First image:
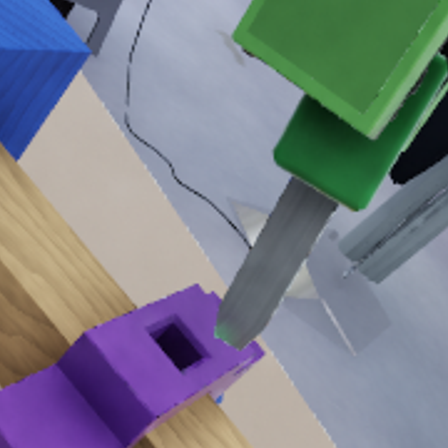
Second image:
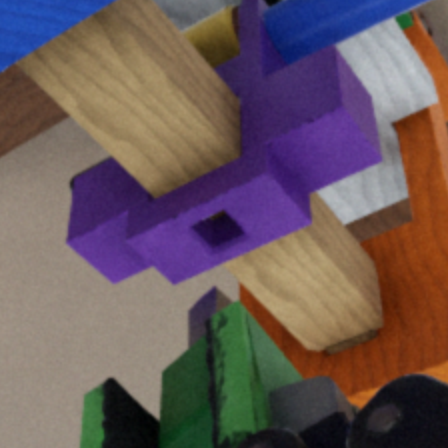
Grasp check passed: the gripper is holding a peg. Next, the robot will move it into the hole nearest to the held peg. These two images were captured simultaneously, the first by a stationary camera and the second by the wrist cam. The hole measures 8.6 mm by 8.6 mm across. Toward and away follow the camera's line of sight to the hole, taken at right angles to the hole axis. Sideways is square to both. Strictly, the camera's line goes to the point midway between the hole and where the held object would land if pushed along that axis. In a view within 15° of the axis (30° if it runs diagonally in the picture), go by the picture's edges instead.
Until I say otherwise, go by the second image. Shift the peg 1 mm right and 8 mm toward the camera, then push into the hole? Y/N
No. Tilt the peg's rear end 22° away from the camera, pivoting on its leading end. Roll it 11° clockwise, as seen from its rear end. Then make that move, and slide it straight in.
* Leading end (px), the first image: (229, 340)
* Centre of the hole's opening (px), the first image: (179, 343)
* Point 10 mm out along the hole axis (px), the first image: (213, 308)
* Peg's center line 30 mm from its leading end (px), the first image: (325, 175)
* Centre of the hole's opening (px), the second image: (217, 232)
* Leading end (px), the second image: (214, 300)
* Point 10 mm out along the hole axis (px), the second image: (218, 268)
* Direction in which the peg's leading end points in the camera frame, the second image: [-0.02, -0.56, 0.83]
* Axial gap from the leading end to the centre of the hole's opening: 12 mm
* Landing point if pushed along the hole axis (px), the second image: (214, 258)
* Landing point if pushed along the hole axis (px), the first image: (187, 380)

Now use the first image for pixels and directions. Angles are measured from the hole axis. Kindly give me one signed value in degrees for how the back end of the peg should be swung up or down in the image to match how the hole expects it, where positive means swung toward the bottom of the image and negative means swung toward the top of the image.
+15°

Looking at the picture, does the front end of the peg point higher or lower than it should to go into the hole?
lower

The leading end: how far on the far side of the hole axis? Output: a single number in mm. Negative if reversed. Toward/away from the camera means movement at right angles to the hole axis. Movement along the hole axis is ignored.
-6

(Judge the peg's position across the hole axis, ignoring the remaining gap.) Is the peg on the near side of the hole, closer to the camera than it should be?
Yes

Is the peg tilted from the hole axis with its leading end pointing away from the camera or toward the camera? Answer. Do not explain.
Toward
